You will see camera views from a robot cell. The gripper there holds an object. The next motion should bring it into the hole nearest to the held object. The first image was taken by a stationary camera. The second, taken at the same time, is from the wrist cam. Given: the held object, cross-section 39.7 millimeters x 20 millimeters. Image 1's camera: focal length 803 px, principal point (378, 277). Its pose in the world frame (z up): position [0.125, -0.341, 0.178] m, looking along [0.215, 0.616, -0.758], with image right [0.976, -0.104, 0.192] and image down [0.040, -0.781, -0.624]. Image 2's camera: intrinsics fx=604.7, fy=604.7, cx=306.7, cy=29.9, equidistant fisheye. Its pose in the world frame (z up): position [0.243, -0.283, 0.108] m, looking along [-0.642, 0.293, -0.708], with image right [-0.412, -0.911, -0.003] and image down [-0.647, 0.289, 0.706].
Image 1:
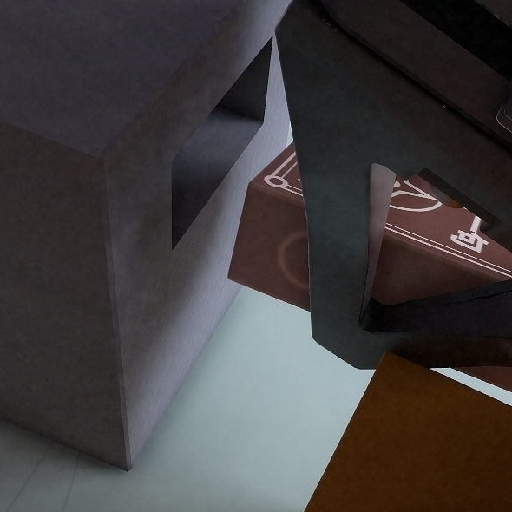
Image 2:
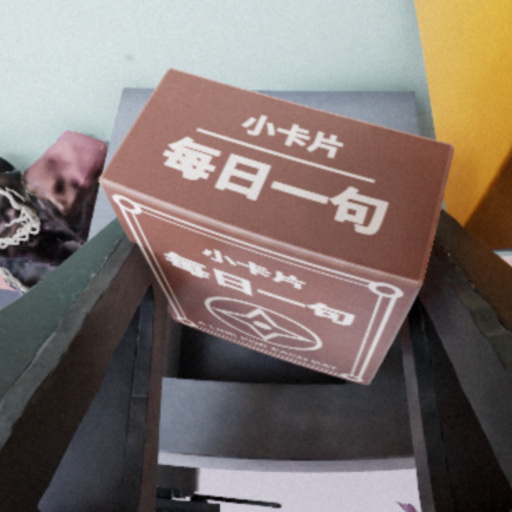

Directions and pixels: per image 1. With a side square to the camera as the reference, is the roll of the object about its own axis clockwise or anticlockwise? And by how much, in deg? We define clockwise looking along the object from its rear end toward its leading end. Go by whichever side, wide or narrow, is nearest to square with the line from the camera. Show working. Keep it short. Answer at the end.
Across its leading end, its midline runs from (266, 233) to (288, 143)
Square to the camera, that would run from (258, 238) to (295, 140)
So it's rolled about 28° anticlockwise
=> anticlockwise, 28 degrees
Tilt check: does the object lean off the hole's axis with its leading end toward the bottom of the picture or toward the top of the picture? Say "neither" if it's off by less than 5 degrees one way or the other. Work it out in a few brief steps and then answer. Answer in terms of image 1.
Leading end at (277, 189)
30 mm back along its center line: (423, 246)
If it were straight, that would be at (423, 246)
The difference has a component of 0.4 px toward the bottom of the picture
At about 5.31 px/mm, that's 0.4 / 5.31 = 0.1 mm
Its rear end leans asin(0.1 / 30) = 0° that way
=> neither
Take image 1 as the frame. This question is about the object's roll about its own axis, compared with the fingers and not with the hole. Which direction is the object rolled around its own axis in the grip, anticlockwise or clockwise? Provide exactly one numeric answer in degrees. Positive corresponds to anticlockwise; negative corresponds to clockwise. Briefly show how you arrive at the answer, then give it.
Across its leading end, its midline runs from (266, 233) to (288, 143)
Square in the fingers, that would run from (273, 223) to (281, 152)
So it's rolled about 21° clockwise
=> -21
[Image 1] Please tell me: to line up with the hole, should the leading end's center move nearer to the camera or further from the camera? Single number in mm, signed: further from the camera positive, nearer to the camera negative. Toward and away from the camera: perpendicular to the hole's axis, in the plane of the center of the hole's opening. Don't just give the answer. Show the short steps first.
Image 1: leading end at (277, 189), hole at (224, 139)
Image 2: leading end at (285, 310), hole at (253, 331)
Let g be the gap along the axis, d the offset away from image 1's camera, and s the offset downward in image 1
s ≈ 5.4 mm
In image 1 it looks 12.4 mm out along the axis: 0.96 g + 0.29 d - 0.01 s = 12.4
In image 2 it looks 2.6 mm out along the axis: 0.29 g + 0.83 d + 0.47 s = 2.6
Solving: g = 14.5 mm, d = -5.0 mm
=> 5.0
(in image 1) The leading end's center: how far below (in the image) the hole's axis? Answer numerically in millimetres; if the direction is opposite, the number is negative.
5.4
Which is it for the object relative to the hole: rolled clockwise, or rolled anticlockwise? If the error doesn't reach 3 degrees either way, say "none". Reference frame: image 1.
clockwise
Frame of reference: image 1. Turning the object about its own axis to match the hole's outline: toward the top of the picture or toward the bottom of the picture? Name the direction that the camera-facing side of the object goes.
down
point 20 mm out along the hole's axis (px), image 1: (317, 175)
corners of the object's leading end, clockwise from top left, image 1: (247, 181), (321, 112), (299, 196), (225, 279)
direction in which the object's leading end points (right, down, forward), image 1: [-0.93, -0.37, 0.07]
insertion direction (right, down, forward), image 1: [-0.93, -0.36, 0.06]
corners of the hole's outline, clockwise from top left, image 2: (161, 278), (351, 283), (354, 383), (150, 376)
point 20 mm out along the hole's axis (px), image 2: (245, 302)
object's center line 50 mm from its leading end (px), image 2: (279, 185)
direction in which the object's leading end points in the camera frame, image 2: [-0.01, 0.71, 0.71]
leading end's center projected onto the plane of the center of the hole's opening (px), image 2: (287, 331)
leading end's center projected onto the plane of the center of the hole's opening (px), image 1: (207, 163)
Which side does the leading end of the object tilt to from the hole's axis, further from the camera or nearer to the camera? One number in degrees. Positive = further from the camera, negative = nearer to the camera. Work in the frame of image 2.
0
